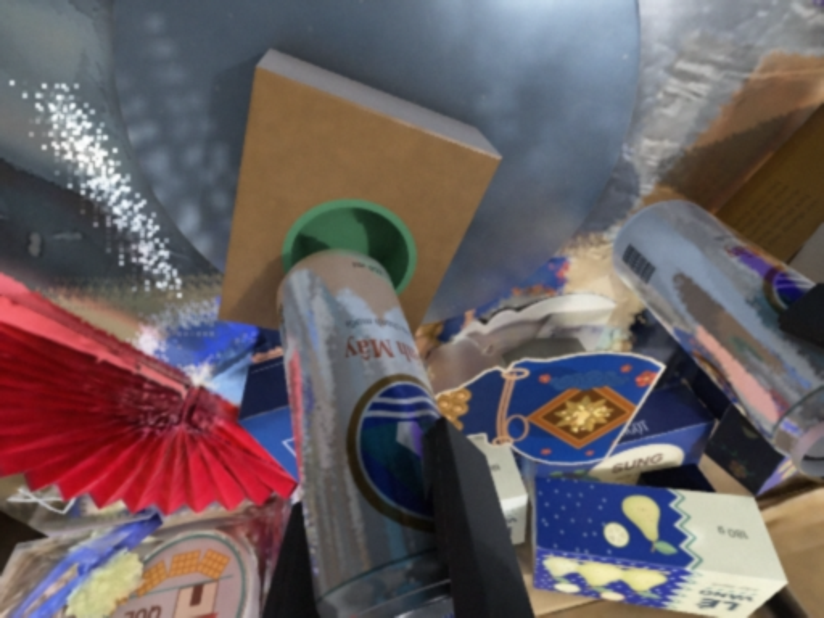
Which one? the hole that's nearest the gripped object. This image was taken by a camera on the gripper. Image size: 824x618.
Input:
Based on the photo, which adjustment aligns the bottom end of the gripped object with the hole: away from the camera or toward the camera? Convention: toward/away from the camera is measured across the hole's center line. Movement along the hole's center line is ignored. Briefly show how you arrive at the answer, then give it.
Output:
Leading end at (333, 285), hole at (350, 261)
Gap along the axis ≈ 5.7 mm
Pushed straight in, it lands at (333, 279)
Its miss has a component of 17.3 px away from the camera
Scale that way ≈ 1.76 px/mm
Offset = 17.3 / 1.76 = 9.8 mm
Answer: Toward

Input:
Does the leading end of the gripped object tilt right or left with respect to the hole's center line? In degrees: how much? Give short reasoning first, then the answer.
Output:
Leading end at (333, 285)
50 mm back along its center line: (354, 372)
If it were straight, that would be at (332, 359)
The difference has a component of 21.8 px right
At about 2.57 px/mm, that's 21.8 / 2.57 = 8.5 mm
Its tail end leans asin(8.5 / 50) = 10° that way, so its leading end points left
Answer: Left, 10°

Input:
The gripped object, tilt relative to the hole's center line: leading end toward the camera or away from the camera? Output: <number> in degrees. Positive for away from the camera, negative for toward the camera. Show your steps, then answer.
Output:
Leading end at (333, 285)
50 mm back along its center line: (354, 372)
If it were straight, that would be at (332, 359)
The difference has a component of 15.8 px away from the camera
At about 1.8 px/mm, that's 15.8 / 1.8 = 8.8 mm
Its tail end leans asin(8.8 / 50) = 10° that way, so its leading end points toward the camera
Answer: -10
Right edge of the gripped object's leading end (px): (381, 279)
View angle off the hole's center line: 32°
